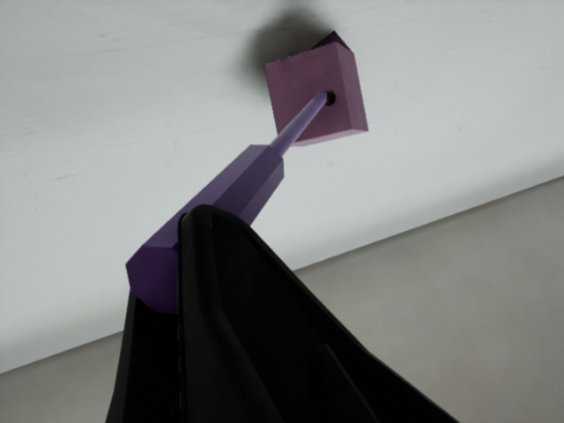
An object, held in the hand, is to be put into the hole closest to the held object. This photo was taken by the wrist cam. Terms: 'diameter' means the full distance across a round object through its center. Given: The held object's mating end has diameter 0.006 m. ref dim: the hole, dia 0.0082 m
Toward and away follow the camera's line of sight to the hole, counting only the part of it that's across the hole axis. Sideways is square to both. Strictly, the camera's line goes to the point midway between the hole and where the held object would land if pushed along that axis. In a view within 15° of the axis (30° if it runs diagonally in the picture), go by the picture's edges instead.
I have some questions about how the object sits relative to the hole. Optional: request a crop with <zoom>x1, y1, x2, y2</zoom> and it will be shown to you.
<zoom>280, 30, 380, 130</zoom>
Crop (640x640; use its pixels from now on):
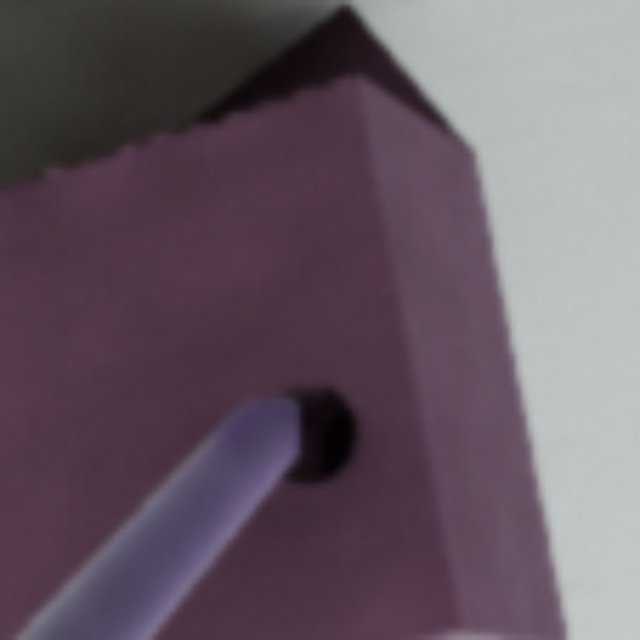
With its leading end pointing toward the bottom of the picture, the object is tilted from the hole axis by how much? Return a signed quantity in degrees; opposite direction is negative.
-12
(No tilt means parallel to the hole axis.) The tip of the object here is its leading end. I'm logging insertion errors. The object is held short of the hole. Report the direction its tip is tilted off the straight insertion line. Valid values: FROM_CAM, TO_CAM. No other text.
FROM_CAM
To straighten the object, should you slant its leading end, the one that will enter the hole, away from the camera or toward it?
toward
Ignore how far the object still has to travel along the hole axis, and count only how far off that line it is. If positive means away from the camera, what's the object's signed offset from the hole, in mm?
+1 mm
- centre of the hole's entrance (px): (308, 434)
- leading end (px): (288, 408)
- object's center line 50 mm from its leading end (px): (171, 540)
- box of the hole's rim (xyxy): [260, 384, 355, 484]
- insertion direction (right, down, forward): [0.39, -0.12, 0.91]
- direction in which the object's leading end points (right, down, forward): [0.24, -0.40, 0.89]
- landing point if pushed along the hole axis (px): (300, 412)
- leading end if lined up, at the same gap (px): (295, 430)
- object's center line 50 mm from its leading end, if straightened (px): (56, 333)
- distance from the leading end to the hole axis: 2 mm
